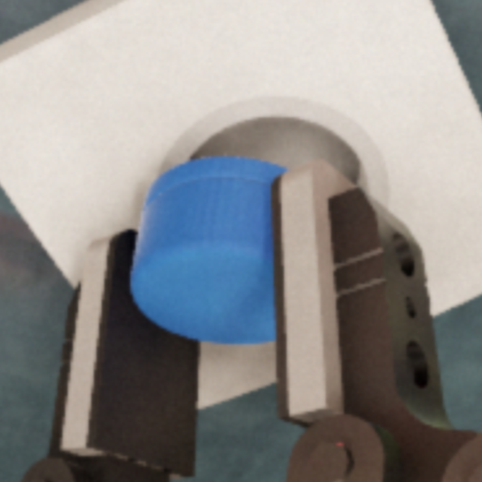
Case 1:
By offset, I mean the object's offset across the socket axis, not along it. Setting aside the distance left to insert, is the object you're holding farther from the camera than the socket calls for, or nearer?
Nearer
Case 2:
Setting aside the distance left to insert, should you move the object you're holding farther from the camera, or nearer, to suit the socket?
Farther
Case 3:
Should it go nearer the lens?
No
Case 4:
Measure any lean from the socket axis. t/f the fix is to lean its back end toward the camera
true
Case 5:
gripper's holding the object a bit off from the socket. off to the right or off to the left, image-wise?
to the left
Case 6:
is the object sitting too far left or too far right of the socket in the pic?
too far left
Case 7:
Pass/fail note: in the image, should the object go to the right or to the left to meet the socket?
To the right
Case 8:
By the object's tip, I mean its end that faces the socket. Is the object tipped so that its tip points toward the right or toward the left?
Its tip points toward the right.
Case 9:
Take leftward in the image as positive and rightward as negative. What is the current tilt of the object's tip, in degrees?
-8°
